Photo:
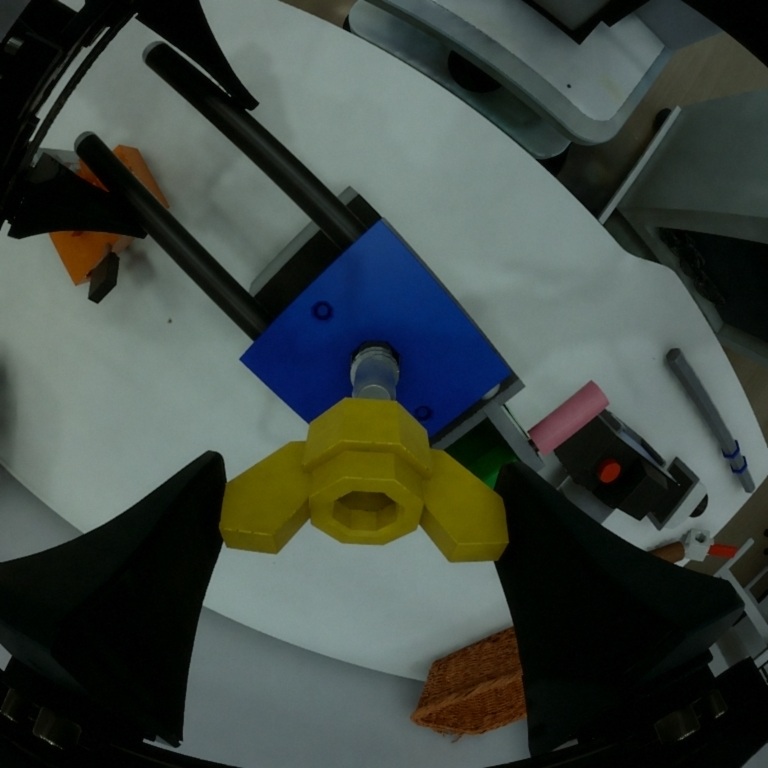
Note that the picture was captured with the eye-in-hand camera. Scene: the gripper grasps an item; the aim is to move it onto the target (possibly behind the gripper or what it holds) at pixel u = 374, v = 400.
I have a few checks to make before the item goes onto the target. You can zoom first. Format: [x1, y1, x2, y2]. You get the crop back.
[260, 310, 480, 530]
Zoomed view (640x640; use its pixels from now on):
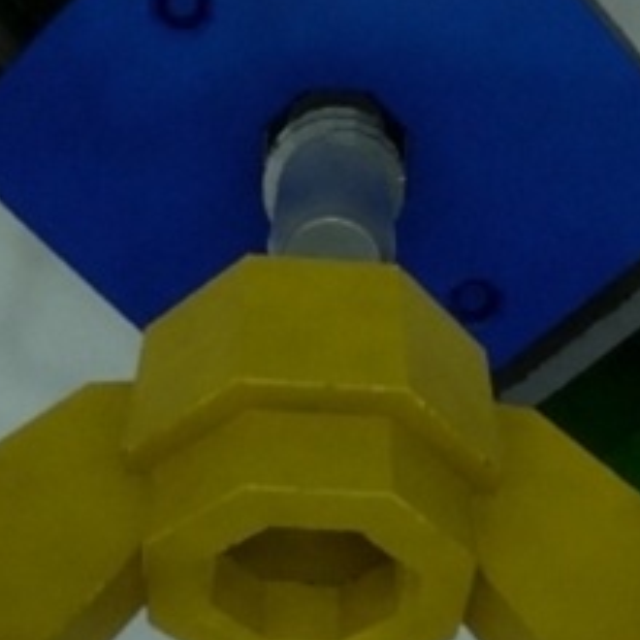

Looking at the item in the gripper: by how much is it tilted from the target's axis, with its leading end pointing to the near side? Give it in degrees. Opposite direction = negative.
10

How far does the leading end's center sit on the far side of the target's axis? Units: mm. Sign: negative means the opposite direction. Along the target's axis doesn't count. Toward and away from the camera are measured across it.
2.3

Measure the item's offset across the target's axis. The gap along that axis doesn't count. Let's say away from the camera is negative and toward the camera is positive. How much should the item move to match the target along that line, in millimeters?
+2.3 mm

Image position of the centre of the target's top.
(331, 264)

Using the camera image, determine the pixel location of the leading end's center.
(311, 388)

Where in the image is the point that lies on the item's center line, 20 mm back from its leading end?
(307, 537)

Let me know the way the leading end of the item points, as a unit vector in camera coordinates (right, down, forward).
[-0.02, -0.55, 0.83]

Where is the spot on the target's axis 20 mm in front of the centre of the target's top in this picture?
(329, 347)

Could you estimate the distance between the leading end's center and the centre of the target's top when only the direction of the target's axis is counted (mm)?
24.8

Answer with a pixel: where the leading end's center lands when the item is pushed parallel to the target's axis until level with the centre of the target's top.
(316, 280)
